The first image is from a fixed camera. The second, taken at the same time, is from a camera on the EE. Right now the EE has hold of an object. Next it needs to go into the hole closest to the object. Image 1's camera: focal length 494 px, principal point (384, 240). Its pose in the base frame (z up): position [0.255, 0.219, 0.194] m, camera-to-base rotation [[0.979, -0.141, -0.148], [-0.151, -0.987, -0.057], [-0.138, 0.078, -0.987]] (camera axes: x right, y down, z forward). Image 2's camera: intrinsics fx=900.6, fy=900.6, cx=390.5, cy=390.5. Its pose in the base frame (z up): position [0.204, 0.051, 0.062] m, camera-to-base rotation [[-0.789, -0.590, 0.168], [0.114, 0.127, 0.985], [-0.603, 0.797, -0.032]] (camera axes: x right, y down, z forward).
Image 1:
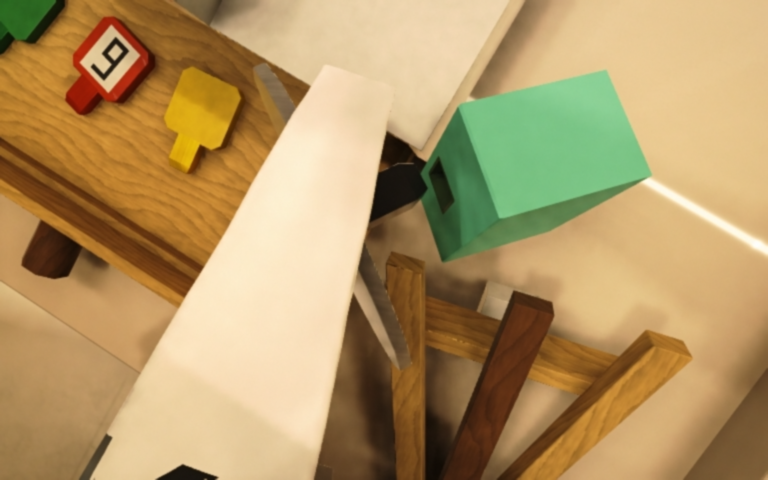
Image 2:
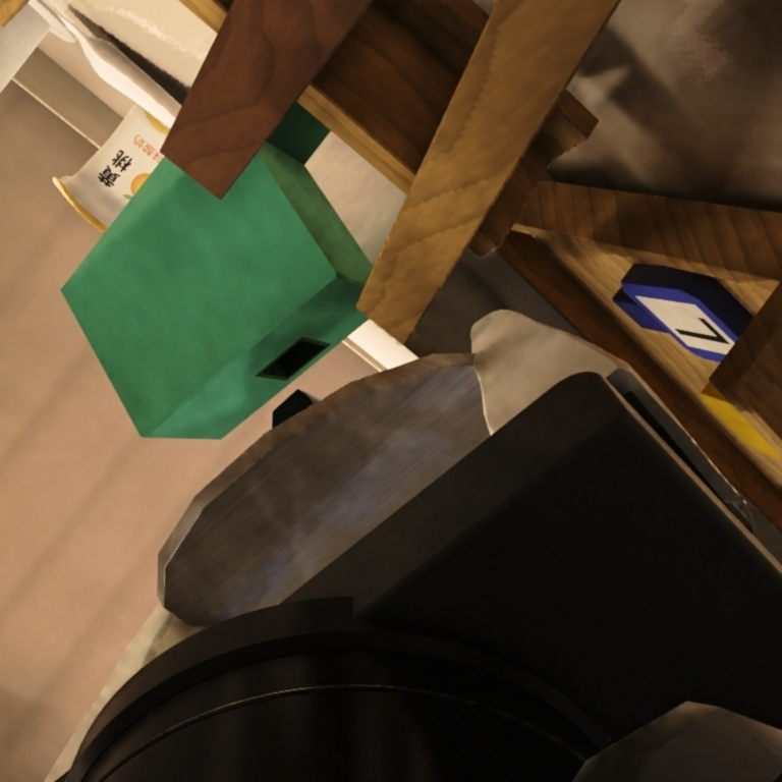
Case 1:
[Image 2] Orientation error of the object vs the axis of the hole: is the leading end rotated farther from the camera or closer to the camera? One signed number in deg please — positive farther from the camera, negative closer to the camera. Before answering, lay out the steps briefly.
If it were straight, the object would be seen about 71° from end-on
It's seen about 61° from end-on
Its rear end leans 71 - 61 = 10° closer to the camera, so its leading end points farther from the camera
So: 10
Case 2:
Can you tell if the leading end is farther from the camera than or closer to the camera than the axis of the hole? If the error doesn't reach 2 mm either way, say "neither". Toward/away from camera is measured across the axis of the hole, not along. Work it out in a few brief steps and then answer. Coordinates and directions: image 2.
Image 2: leading end at (293, 403), hole at (293, 359)
Image 1: leading end at (419, 179), hole at (440, 186)
Let g be the gap along the axis, d the offset away from image 2's camera, and s the offset to the right in image 2
s ≈ -4.5 mm
In image 2 it looks 7.4 mm out along the axis: 0.93 g + 0.36 d = 7.4
In image 1 it looks -2.9 mm across the axis (down is positive): -0.99 d - 0.12 s = -2.9
Solving: g = 6.6 mm, d = 3.5 mm
So: Farther
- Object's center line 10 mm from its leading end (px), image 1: (384, 196)
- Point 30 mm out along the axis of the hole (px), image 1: (330, 215)
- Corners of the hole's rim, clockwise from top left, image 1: (439, 160), (452, 198), (442, 210), (430, 175)
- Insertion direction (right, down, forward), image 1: [0.95, -0.27, 0.19]
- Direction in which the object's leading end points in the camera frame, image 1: [0.89, -0.44, 0.14]
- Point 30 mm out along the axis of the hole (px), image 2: (372, 486)
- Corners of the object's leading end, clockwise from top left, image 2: (267, 412), (297, 385), (319, 394), (290, 420)
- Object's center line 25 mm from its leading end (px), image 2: (356, 502)
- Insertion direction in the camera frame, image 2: [-0.52, -0.81, 0.28]
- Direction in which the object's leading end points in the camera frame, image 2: [-0.51, -0.73, 0.45]
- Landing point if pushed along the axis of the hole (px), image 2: (277, 377)
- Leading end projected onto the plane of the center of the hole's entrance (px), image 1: (444, 173)
